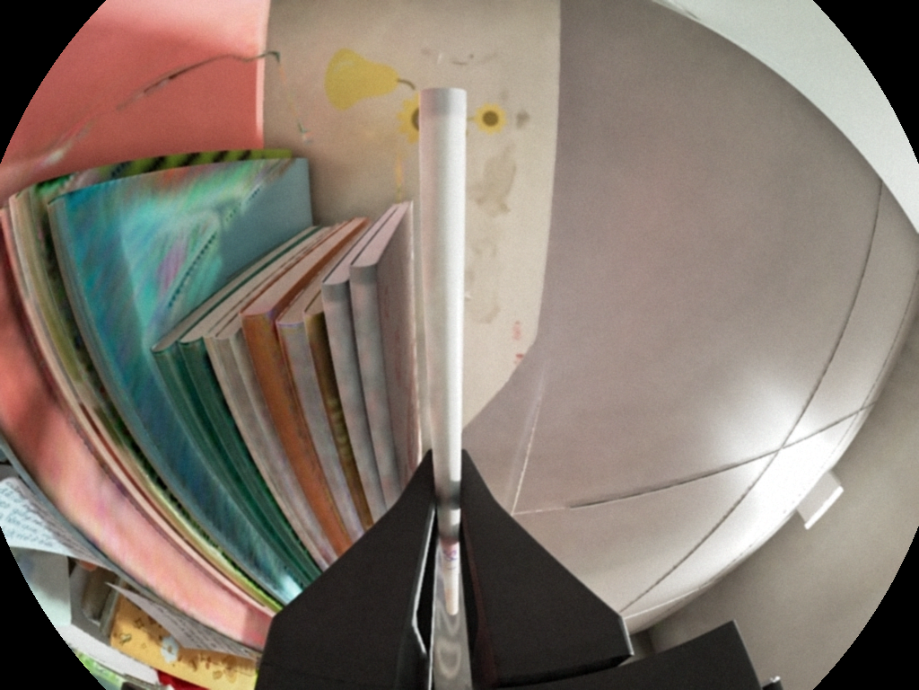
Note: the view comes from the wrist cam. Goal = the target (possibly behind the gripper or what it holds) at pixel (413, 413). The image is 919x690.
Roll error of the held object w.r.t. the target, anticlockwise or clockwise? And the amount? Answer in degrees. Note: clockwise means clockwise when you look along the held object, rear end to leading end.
Anticlockwise, 2.8 degrees
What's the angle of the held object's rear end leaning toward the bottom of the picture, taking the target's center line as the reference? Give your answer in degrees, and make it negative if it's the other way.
0.9
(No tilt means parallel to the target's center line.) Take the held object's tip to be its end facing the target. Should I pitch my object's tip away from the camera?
No.
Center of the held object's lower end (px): (441, 379)
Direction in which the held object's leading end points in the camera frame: [-1.00, 0.01, -0.03]
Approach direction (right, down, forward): [-1.00, 0.01, -0.09]
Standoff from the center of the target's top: 15.5 mm
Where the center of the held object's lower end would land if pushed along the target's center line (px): (408, 380)
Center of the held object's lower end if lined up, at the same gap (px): (440, 413)
